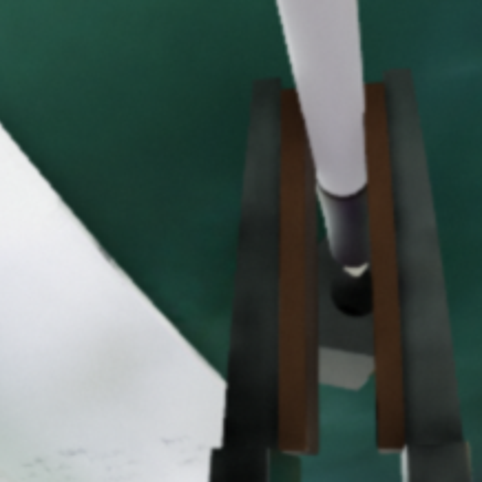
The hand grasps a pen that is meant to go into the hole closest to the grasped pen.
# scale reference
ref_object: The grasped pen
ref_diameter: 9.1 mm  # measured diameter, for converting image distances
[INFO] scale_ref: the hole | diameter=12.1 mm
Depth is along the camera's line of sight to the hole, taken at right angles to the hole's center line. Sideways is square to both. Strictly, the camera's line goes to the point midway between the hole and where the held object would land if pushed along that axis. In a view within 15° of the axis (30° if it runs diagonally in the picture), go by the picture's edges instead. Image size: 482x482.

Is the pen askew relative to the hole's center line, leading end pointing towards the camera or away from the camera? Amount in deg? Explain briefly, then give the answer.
If it were straight, the pen would be seen about 19° from end-on
It's seen about 16° from end-on
Its back end leans 19 - 16 = 3° towards the camera, so its leading end points away from the camera
=> away, 3°
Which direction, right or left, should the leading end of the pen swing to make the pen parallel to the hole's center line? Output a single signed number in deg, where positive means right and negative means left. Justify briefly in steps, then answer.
Leading end at (356, 275)
50 mm back along its center line: (345, 191)
If it were straight, that would be at (386, 183)
The difference has a component of 36.6 px left
At about 6.01 px/mm, that's 36.6 / 6.01 = 6.1 mm
Its back end leans asin(6.1 / 50) = 7° that way, so its leading end points right
=> -7
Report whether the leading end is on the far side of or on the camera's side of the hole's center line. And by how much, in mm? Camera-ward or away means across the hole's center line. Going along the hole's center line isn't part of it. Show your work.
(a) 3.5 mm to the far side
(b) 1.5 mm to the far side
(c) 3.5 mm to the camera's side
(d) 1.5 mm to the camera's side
Leading end at (356, 275), hole at (356, 291)
Gap along the axis ≈ 1.1 mm
Pushed straight in, it lands at (356, 276)
Its miss has a component of 14.3 px away from the camera
Scale that way ≈ 4.06 px/mm
Offset = 14.3 / 4.06 = 3.5 mm
=> a
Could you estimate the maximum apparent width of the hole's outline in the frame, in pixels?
52 px
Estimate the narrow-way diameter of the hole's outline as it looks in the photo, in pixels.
49 px
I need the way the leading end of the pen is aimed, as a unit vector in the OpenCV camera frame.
[0.13, 0.47, 0.87]
